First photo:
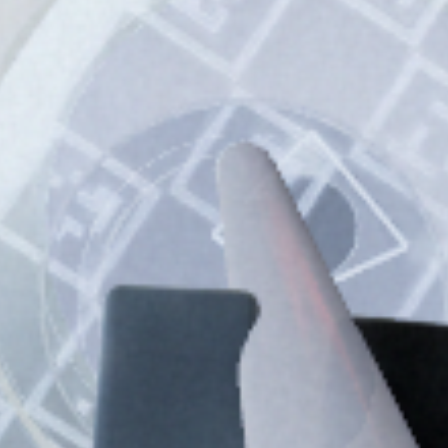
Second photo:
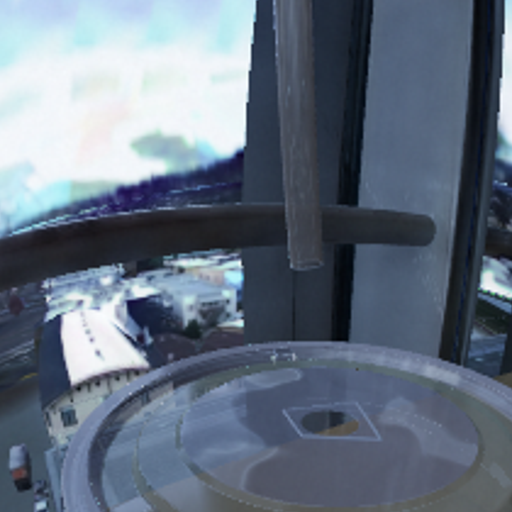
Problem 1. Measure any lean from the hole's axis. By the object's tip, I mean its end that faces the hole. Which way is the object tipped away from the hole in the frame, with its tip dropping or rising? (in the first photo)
rising
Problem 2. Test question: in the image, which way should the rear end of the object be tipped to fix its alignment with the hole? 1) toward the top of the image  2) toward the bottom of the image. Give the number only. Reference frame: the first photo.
1
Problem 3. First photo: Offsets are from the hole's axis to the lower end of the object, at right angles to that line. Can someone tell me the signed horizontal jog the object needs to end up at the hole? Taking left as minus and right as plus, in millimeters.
+8 mm
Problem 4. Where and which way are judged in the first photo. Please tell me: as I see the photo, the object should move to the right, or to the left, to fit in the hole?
To the right
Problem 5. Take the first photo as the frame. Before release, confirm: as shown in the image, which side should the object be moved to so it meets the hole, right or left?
Right
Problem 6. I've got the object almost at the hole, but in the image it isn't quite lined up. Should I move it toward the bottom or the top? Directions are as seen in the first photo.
bottom
